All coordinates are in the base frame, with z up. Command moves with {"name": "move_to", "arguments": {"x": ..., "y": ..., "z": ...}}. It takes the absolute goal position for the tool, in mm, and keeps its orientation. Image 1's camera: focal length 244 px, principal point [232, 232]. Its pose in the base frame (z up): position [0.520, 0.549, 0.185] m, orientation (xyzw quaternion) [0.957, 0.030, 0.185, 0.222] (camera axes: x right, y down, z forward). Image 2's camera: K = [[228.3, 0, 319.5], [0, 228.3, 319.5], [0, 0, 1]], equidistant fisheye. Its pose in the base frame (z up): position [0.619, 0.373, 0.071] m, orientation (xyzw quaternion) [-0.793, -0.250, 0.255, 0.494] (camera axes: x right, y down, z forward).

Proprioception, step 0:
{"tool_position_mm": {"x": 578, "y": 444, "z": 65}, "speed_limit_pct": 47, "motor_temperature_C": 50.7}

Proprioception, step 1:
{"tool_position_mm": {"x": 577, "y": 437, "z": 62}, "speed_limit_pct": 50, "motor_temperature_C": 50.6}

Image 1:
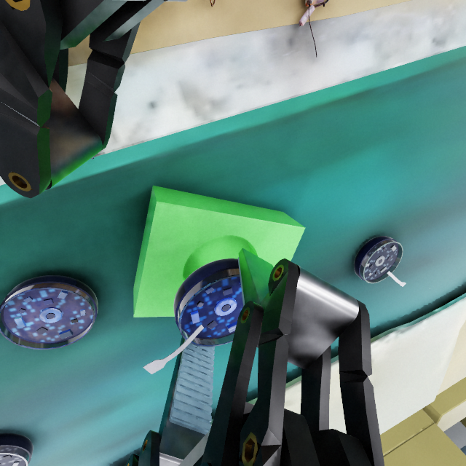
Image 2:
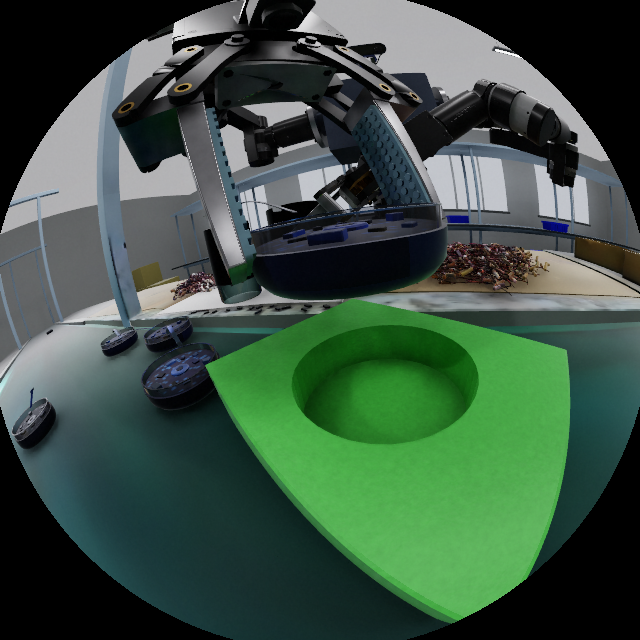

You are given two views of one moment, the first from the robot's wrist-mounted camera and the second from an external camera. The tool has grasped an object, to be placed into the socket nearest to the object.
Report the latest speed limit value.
50%
